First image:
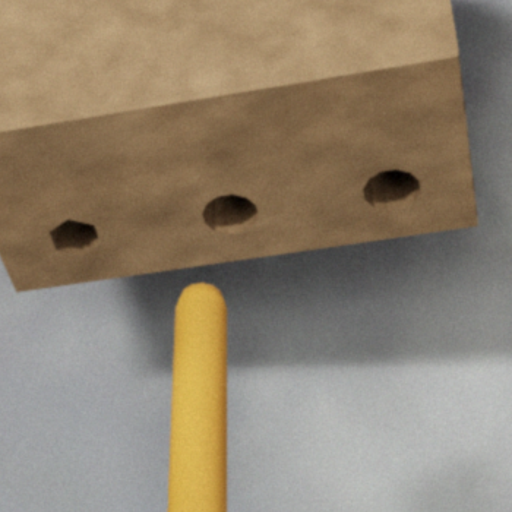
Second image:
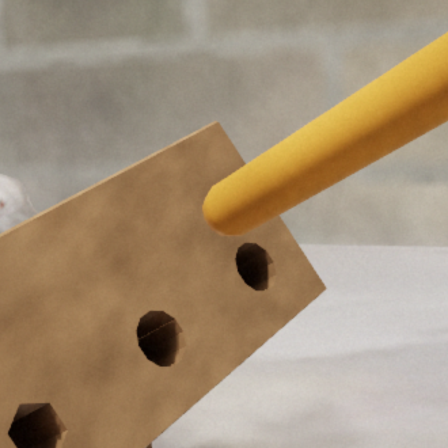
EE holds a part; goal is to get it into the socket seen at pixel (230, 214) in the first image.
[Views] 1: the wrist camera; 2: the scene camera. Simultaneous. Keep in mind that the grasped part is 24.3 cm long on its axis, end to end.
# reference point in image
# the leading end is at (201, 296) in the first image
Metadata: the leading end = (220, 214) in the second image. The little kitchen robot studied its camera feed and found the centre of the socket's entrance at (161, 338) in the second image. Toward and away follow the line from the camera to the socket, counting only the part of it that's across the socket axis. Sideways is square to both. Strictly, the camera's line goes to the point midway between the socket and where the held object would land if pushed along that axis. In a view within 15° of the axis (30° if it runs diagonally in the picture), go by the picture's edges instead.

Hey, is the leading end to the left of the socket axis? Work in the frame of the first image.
yes

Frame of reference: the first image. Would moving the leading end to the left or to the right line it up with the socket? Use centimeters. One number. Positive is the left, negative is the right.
-0.39

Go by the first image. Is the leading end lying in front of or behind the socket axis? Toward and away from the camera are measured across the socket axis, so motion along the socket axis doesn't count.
in front

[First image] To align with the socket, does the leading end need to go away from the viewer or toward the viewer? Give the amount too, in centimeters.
away, 0.88 cm

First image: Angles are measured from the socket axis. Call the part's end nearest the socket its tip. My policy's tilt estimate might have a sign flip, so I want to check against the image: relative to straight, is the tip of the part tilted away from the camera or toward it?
The tip is tilted toward the camera.
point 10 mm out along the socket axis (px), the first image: (231, 266)
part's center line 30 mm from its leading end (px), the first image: (197, 494)
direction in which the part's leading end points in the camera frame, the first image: [0.03, -0.77, 0.64]
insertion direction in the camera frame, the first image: [0.02, -0.75, 0.66]
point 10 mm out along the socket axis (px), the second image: (206, 314)
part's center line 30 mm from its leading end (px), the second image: (426, 90)
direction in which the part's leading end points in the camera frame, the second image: [-0.60, 0.34, 0.72]
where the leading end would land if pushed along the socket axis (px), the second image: (112, 285)
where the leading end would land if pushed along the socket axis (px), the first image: (202, 169)

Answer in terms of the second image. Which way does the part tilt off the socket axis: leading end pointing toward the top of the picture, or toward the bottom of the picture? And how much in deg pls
up, 1°

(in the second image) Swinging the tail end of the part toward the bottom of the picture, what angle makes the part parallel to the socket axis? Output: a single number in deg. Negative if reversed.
-1
